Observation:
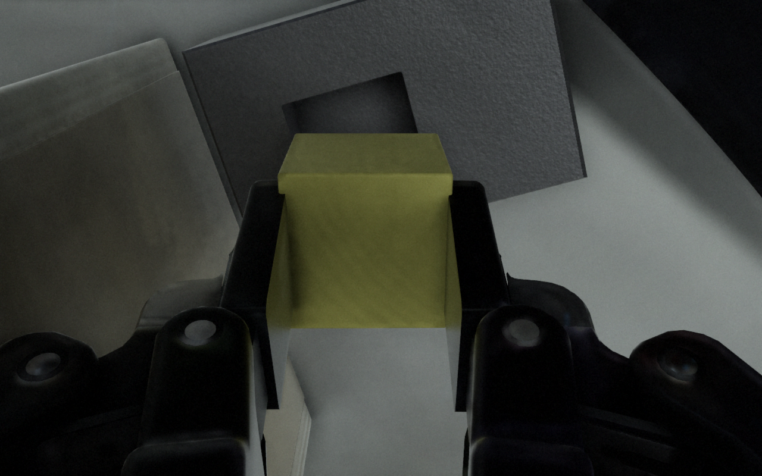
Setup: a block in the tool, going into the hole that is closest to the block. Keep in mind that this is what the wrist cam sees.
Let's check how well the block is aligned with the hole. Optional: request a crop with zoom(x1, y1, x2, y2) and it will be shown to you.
zoom(240, 0, 530, 290)
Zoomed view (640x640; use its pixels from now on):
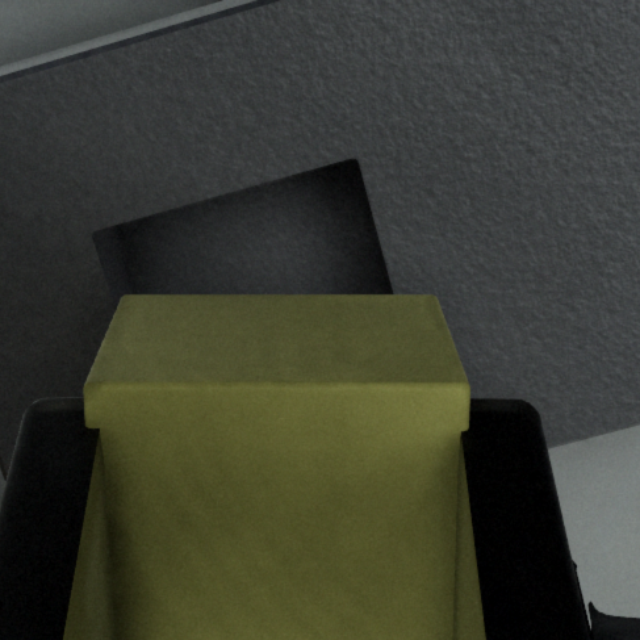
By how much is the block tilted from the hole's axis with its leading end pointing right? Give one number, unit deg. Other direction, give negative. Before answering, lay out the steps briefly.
Leading end at (280, 443)
20 mm back along its center line: (278, 518)
If it were straight, that would be at (275, 513)
The difference has a component of 2.7 px right
At about 11.64 px/mm, that's 2.7 / 11.64 = 0.2 mm
Its rear end leans asin(0.2 / 20) = 1° that way, so its leading end points left
Answer: -1
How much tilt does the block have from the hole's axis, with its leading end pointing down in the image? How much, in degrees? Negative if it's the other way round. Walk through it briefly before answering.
Leading end at (280, 443)
20 mm back along its center line: (278, 518)
If it were straight, that would be at (275, 513)
The difference has a component of 5.2 px down in the image
At about 10.93 px/mm, that's 5.2 / 10.93 = 0.5 mm
Its rear end leans asin(0.5 / 20) = 1° that way, so its leading end points up in the image
Answer: -1
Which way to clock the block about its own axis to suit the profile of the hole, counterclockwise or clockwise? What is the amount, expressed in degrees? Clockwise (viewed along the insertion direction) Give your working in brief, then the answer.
Across its leading end, its midline runs from (127, 443) to (433, 443)
Matched to the hole, that would run from (134, 482) to (429, 403)
So it's rolled about 16° clockwise
Answer: counterclockwise, 16°
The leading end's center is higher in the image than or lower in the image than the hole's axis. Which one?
lower
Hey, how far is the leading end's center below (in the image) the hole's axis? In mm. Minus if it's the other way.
3.8
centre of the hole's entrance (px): (261, 326)
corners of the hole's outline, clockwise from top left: (90, 232), (357, 156), (426, 416), (172, 484)
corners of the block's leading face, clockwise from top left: (120, 293), (438, 293), (429, 583), (133, 584)
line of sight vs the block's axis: 19°
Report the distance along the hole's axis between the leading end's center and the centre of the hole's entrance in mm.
Can't tell exactly when looking along the axis: probably 20 to 40 mm. A side view would help.
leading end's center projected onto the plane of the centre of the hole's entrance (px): (286, 357)
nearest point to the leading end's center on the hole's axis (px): (250, 406)
